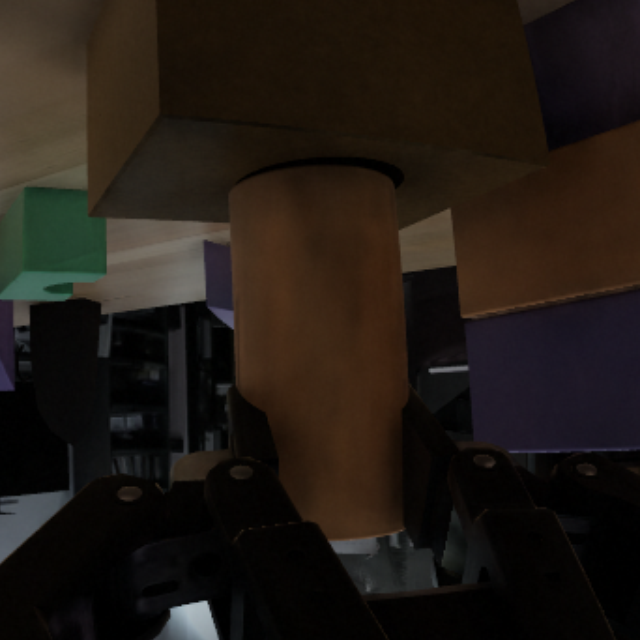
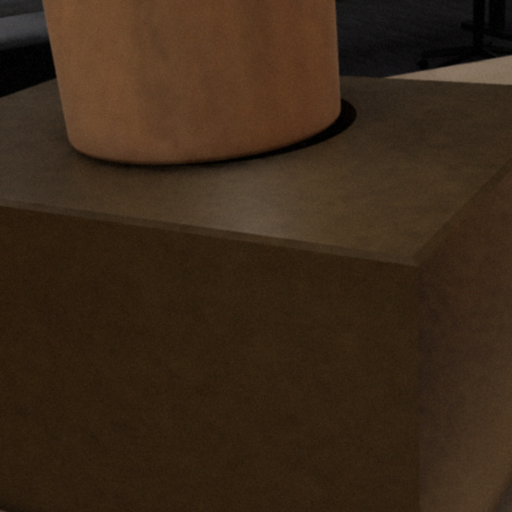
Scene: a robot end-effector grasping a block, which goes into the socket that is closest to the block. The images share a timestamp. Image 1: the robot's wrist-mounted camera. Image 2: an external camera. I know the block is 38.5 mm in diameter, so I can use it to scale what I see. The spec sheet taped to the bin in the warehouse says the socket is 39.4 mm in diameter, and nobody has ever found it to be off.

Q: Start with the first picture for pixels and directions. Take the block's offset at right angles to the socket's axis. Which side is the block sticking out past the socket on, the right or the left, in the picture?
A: left
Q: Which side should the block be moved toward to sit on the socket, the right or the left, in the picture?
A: right
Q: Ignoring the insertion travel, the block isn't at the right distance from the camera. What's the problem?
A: It's too far from the camera.
